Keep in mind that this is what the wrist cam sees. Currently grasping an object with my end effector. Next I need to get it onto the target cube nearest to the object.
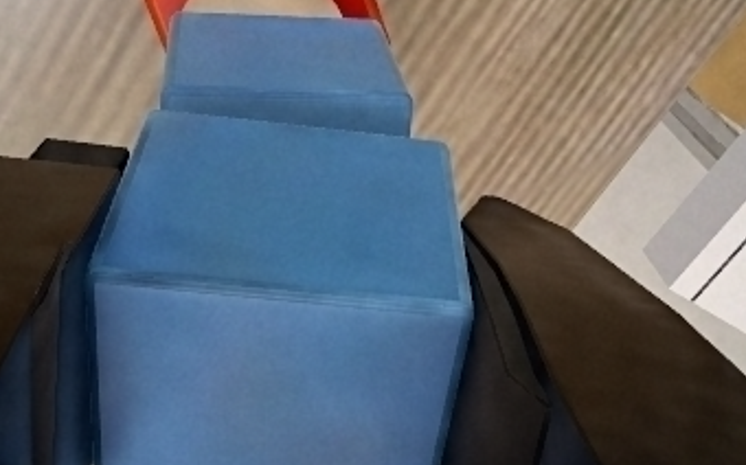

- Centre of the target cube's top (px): x=284, y=210
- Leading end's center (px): x=287, y=251
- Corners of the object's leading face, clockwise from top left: x=146, y=104, x=451, y=138, x=406, y=374, x=144, y=350
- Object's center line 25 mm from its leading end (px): x=271, y=407
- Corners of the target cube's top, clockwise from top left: x=156, y=86, x=417, y=94, x=394, y=316, x=163, y=316
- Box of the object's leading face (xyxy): [144, 104, 451, 374]
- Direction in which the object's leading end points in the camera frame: [-0.01, -0.57, 0.82]
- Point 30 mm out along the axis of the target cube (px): x=301, y=355
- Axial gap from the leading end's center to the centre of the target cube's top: 13 mm
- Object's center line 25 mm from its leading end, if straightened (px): x=303, y=391
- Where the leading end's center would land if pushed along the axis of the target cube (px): x=281, y=196
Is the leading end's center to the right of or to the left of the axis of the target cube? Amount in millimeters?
0 mm
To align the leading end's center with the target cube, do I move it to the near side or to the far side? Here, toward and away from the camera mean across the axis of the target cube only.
Far side
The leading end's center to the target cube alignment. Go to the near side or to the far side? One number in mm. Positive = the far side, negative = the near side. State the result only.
2
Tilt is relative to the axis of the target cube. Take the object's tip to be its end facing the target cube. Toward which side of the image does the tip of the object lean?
Right
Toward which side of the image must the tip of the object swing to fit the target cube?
Left
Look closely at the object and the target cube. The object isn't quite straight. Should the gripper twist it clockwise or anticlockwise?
anticlockwise
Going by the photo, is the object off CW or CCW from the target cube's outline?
It's off 2.5° CW.
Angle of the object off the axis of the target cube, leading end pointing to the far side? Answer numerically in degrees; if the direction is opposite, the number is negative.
-3.2
